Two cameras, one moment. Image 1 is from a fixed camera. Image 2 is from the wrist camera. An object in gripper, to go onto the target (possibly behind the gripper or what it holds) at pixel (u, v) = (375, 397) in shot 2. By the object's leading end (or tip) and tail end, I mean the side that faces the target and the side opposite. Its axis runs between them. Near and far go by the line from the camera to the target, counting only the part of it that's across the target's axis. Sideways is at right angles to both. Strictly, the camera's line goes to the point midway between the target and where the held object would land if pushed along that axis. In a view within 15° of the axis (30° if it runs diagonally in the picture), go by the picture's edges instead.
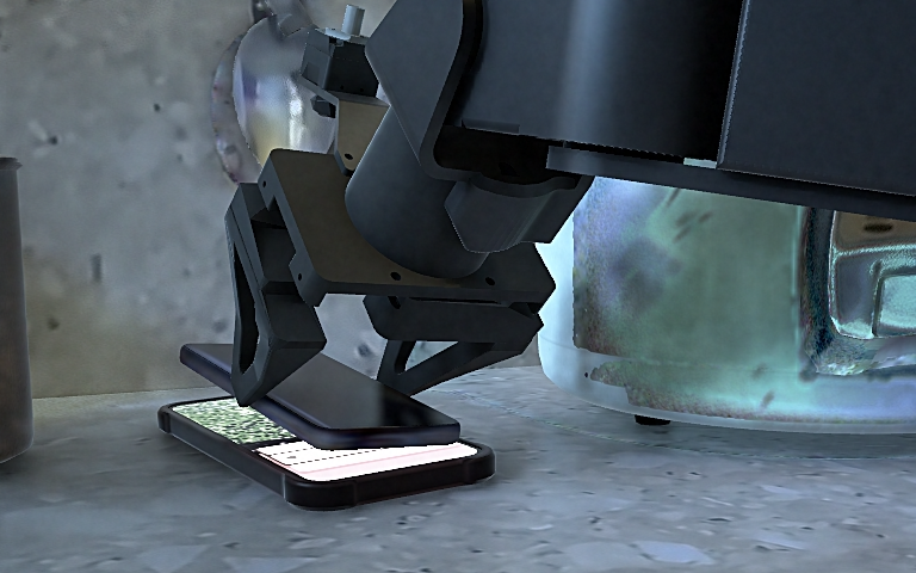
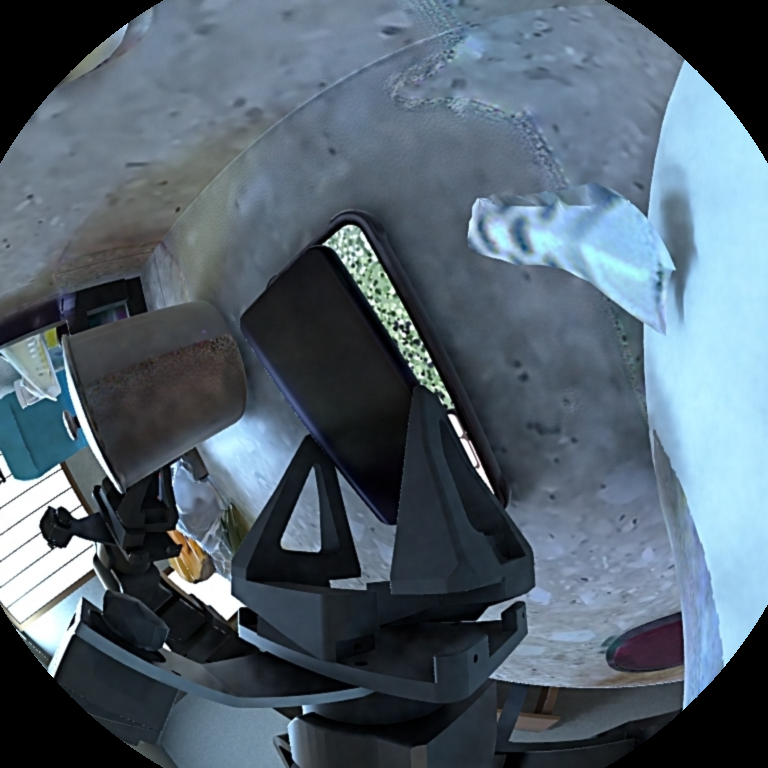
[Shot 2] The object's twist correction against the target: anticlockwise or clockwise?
The twist correction is clockwise.
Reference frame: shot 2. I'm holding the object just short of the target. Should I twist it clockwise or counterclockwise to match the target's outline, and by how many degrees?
Clockwise, 2 degrees.
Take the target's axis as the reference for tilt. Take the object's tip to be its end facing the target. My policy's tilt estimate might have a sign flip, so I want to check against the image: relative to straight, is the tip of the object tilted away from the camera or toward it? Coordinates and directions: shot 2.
The tip is tilted away from the camera.
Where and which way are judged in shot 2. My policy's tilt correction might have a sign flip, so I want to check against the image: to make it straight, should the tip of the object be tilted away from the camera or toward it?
The tip should be tilted toward the camera.
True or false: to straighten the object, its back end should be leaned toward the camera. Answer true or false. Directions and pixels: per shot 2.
false
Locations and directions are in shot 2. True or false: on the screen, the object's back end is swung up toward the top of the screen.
False
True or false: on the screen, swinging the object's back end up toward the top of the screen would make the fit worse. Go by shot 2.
False
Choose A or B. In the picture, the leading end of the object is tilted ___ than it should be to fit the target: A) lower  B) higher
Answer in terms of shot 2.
B
